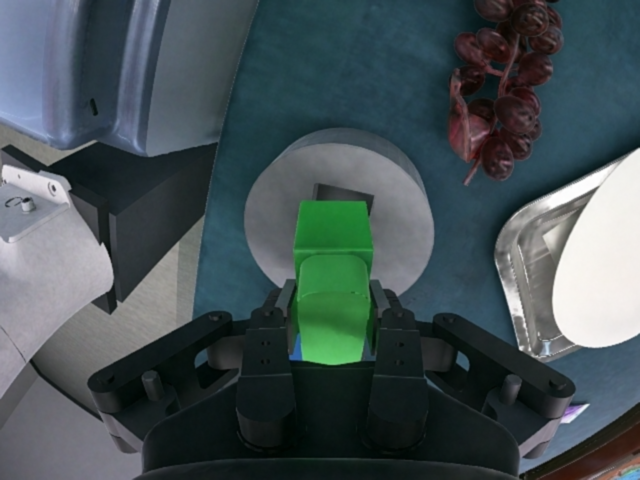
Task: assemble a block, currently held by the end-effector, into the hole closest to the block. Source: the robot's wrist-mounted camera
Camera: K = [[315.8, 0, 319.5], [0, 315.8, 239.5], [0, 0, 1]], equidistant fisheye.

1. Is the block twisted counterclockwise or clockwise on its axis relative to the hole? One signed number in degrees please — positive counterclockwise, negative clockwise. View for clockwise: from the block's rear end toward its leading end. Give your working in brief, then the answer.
Across its leading end, its midline runs from (302, 249) to (362, 250)
Matched to the hole, that would run from (302, 246) to (361, 253)
So it's rolled about 8° counterclockwise
Answer: 8
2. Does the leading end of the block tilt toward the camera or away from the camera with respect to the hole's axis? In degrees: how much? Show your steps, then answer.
If it were straight, the block would be seen about 35° from end-on
It's seen about 41° from end-on
Its rear end leans 41 - 35 = 6° away from the camera, so its leading end points toward the camera
Answer: toward, 6°
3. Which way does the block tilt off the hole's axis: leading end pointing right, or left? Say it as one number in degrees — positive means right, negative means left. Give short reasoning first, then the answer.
Leading end at (332, 249)
50 mm back along its center line: (332, 325)
If it were straight, that would be at (314, 314)
The difference has a component of 20.6 px right
At about 2.32 px/mm, that's 20.6 / 2.32 = 8.9 mm
Its rear end leans asin(8.9 / 50) = 10° that way, so its leading end points left
Answer: -10
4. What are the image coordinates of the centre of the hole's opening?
(335, 240)
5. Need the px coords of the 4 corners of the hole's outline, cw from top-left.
(314, 182), (377, 195), (353, 288), (301, 276)
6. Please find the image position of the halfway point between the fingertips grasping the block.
(332, 302)
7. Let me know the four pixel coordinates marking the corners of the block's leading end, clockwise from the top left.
(299, 199), (366, 200), (357, 289), (305, 288)
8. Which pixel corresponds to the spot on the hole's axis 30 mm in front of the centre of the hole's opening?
(326, 271)
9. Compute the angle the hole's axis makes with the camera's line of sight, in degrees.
33°
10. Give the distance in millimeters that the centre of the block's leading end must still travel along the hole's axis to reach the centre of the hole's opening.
12.7 mm
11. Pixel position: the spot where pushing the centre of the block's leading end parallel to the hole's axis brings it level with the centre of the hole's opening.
(335, 237)
